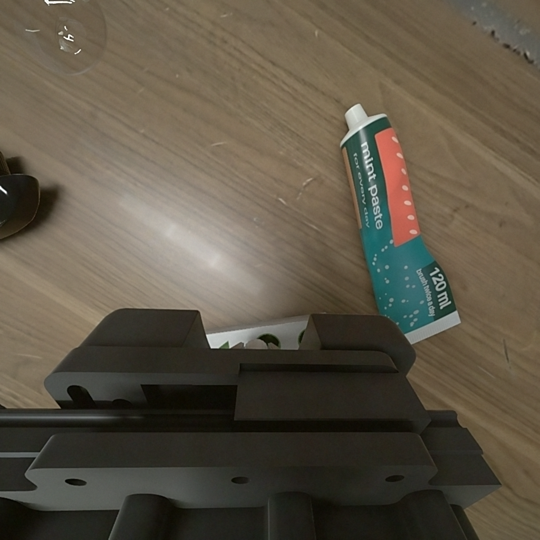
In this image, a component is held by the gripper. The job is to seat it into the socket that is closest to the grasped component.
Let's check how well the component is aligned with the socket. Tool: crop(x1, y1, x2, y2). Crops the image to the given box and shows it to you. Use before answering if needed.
crop(220, 300, 320, 400)
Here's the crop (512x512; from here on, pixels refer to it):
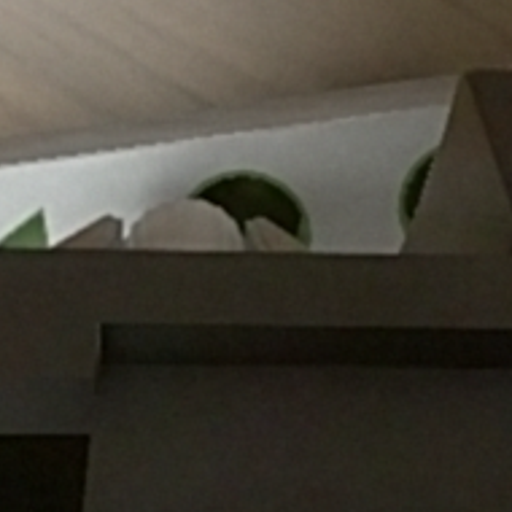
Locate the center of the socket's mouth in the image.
(242, 236)
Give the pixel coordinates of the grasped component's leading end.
(183, 258)
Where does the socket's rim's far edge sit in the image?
(237, 297)
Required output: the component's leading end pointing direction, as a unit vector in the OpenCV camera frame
[-0.09, -0.11, 0.99]
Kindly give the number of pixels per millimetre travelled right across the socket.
6.7
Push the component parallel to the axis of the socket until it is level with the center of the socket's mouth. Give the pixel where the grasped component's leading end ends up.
(187, 227)
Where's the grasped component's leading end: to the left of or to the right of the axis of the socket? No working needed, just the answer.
left
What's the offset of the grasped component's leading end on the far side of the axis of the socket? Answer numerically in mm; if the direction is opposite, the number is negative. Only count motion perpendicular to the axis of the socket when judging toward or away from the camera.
-0.9
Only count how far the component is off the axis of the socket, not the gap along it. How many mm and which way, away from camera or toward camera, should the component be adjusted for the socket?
0.9 mm away from the camera.
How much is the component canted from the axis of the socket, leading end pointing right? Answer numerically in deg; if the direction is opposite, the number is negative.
-5
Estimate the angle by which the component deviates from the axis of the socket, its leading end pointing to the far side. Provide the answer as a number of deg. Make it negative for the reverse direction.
-1
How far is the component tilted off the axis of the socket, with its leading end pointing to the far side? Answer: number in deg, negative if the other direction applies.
-1
